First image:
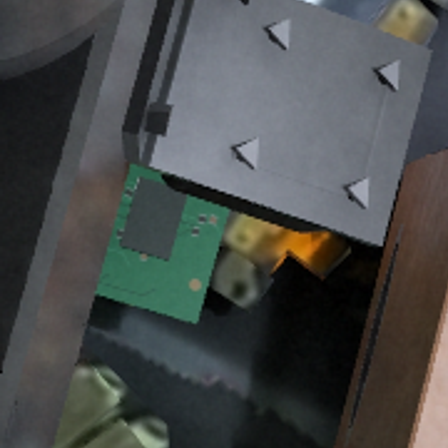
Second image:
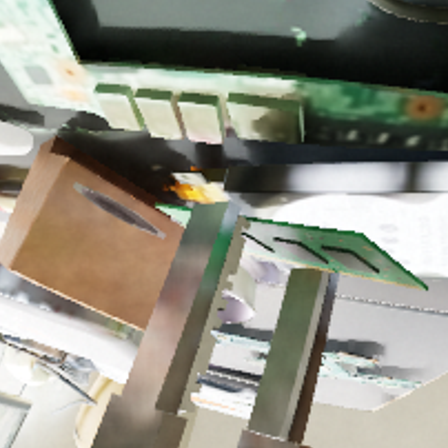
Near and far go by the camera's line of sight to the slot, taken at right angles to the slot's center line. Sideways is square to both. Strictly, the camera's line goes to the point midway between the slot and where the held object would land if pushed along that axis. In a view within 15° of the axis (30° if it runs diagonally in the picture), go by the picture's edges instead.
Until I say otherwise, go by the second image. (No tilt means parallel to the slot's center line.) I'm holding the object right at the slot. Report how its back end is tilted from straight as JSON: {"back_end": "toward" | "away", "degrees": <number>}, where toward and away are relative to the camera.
{"back_end": "away", "degrees": 1.8}
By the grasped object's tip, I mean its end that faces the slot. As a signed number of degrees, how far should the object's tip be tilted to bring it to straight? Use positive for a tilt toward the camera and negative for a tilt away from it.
-1.8°
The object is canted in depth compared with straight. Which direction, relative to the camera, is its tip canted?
Toward the camera
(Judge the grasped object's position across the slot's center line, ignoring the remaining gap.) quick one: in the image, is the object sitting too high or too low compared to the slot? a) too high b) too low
a
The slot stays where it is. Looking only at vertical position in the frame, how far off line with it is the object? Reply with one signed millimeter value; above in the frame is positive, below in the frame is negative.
+3.4 mm
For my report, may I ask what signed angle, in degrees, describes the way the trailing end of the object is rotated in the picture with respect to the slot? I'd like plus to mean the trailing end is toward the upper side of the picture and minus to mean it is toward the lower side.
+5.1°
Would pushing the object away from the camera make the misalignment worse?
Yes
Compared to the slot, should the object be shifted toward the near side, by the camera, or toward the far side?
Toward the near side, 9.9 mm.
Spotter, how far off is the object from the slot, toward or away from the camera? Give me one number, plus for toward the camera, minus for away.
-9.9 mm
